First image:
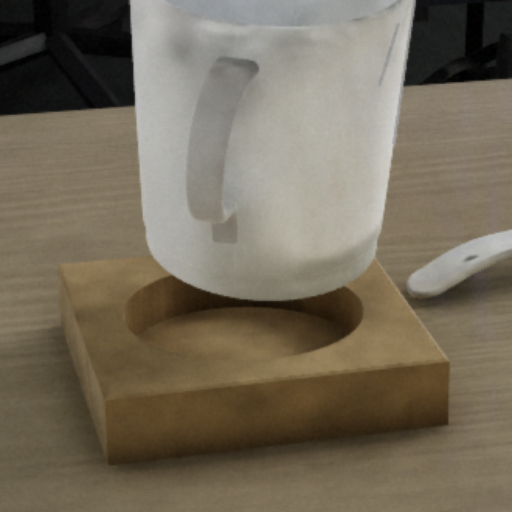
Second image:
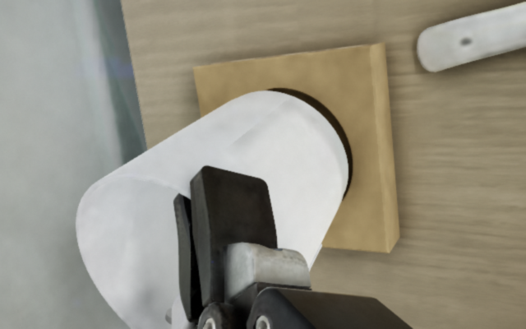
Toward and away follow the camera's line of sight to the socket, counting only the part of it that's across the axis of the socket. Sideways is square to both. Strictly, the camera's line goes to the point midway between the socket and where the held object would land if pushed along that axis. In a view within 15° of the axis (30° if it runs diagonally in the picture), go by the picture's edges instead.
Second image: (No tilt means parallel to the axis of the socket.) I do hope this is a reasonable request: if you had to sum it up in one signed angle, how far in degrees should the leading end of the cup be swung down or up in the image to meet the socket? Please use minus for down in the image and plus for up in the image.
-10°
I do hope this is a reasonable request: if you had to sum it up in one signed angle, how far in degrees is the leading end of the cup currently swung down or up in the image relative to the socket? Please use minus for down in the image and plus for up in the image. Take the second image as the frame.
+10°
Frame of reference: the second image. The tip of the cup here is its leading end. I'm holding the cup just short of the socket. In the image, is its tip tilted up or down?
Up
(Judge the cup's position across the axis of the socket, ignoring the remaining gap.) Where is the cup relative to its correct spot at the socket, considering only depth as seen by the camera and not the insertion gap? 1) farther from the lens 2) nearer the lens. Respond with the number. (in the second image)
2
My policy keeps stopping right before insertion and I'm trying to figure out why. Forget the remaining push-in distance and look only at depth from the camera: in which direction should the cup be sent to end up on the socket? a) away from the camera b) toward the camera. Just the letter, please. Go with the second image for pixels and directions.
a
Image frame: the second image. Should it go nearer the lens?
No
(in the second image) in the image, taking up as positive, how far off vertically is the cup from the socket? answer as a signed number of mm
+0.9 mm
